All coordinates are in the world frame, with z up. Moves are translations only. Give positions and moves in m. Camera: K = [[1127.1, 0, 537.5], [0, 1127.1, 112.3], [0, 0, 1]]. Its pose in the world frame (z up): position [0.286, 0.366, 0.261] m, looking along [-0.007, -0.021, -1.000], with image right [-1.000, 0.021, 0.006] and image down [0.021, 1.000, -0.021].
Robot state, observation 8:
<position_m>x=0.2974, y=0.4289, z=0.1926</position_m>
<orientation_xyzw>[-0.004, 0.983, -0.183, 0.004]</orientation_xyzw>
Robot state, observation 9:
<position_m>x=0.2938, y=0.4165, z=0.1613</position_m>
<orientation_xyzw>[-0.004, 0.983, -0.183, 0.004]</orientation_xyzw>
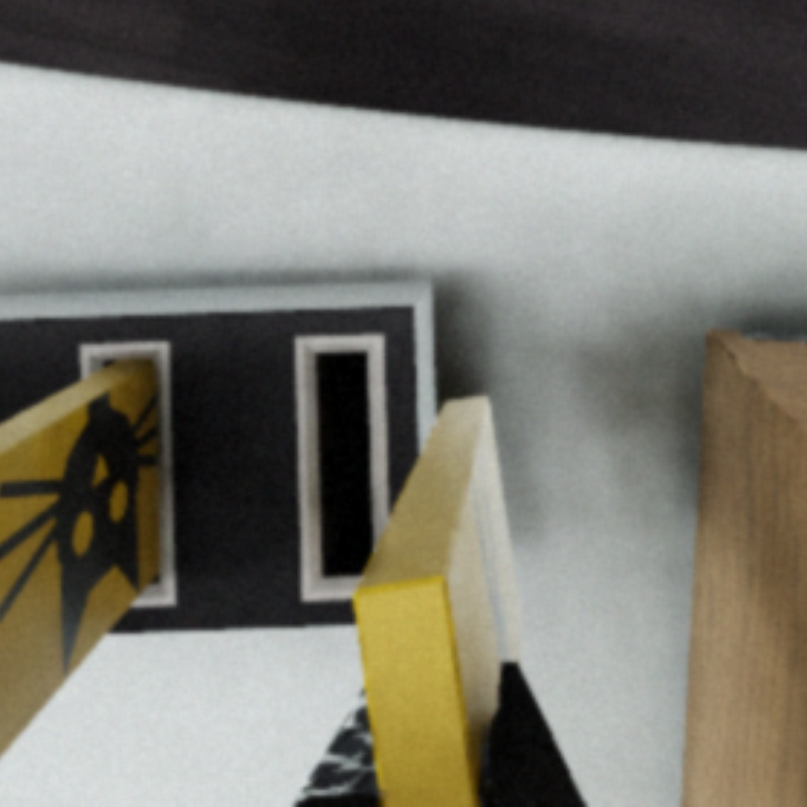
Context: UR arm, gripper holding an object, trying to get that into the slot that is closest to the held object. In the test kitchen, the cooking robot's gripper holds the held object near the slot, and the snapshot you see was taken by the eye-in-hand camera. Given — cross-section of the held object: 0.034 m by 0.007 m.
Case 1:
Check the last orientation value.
[-0.004, 0.983, -0.183, 0.004]
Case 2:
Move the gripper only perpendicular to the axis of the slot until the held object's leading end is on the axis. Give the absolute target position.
x=0.3160, y=0.4112, z=0.1613
